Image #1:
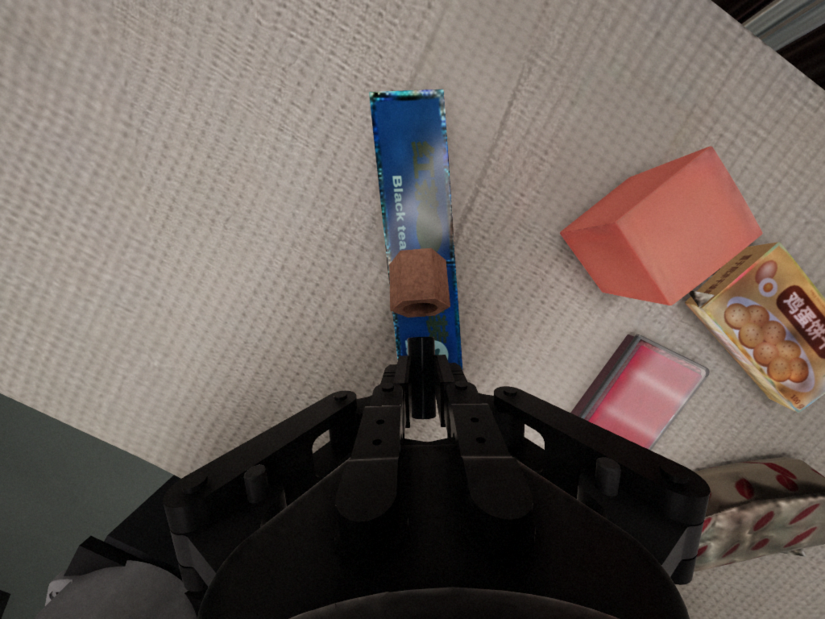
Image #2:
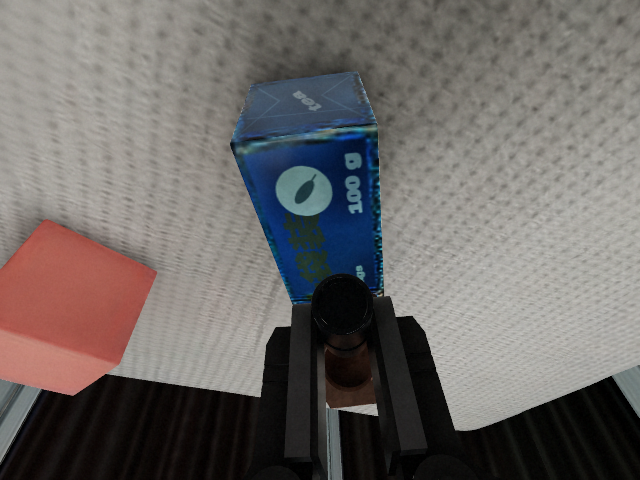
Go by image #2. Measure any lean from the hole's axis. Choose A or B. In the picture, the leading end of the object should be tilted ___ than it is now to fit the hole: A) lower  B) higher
B
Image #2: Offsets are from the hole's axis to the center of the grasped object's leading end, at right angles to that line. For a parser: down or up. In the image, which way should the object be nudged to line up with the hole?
down
